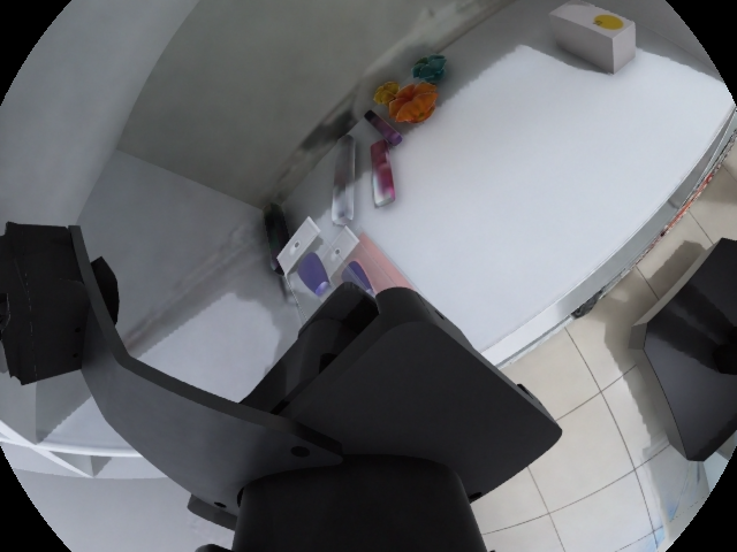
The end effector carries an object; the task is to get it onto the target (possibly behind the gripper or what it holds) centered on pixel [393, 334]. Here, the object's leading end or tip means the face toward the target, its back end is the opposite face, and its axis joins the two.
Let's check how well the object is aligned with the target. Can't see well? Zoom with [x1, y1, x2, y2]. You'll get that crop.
[210, 90, 590, 470]
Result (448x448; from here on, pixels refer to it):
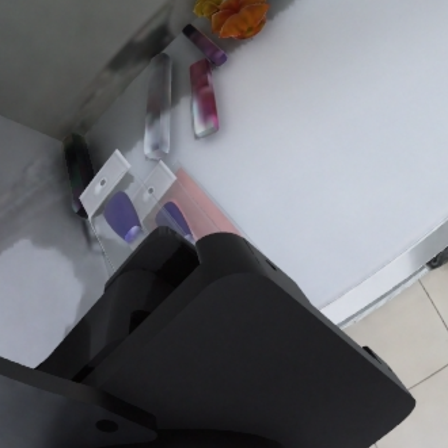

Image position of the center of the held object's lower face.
[163, 271]

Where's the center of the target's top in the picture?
[216, 288]

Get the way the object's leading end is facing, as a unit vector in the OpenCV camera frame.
[0.56, 0.31, 0.77]

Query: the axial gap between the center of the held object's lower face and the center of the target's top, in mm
36.9 mm

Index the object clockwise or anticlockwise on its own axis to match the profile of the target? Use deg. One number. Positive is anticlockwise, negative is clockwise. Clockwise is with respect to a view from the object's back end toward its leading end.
-2.7

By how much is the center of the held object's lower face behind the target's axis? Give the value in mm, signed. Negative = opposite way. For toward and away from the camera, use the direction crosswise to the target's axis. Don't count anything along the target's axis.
9.0

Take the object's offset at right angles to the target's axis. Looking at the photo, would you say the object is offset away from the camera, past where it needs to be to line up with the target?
Yes

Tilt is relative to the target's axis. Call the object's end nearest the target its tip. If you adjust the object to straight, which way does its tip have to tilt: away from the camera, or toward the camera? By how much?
Toward the camera, 1.5 degrees

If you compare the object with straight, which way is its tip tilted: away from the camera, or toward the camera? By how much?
Away from the camera, 1.5 degrees

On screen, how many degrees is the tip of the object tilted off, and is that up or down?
5.5°, down
